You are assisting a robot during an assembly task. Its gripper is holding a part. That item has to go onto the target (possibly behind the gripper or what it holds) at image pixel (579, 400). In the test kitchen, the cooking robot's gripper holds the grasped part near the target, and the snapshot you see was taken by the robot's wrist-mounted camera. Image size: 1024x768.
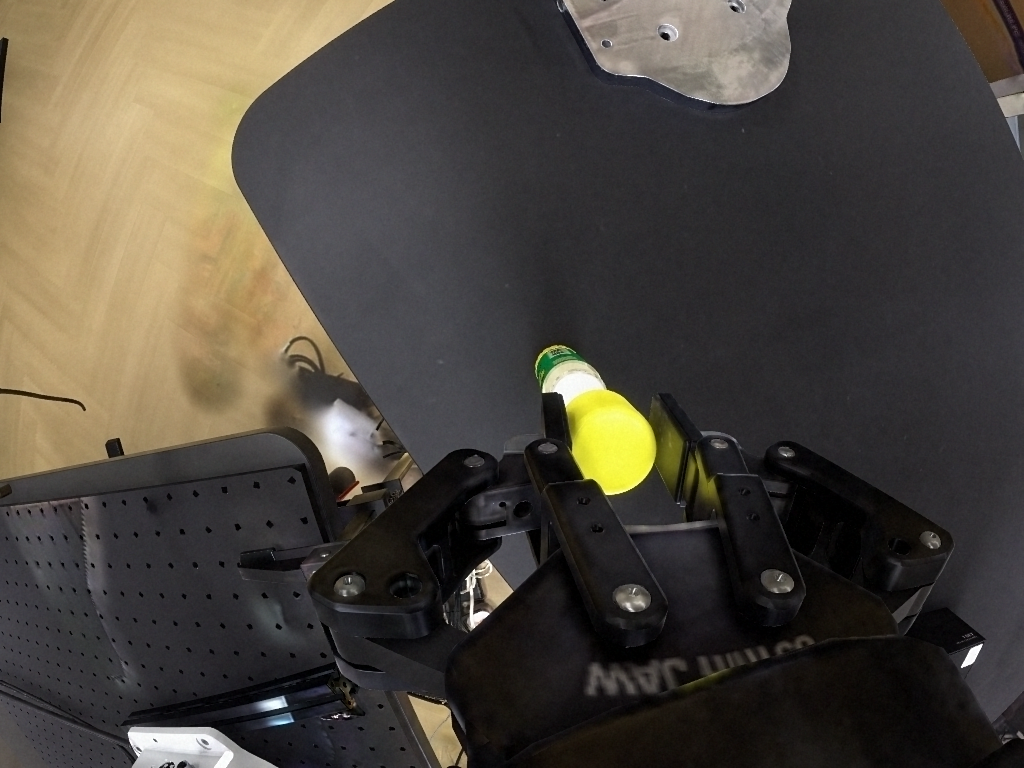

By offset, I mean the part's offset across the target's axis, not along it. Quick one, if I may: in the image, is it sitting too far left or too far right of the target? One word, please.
right
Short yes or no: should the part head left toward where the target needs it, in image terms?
Yes
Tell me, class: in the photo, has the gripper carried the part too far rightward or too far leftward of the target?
It has carried it too far rightward.
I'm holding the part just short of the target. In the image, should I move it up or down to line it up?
up
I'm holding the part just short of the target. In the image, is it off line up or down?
down
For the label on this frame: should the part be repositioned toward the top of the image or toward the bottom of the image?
Top
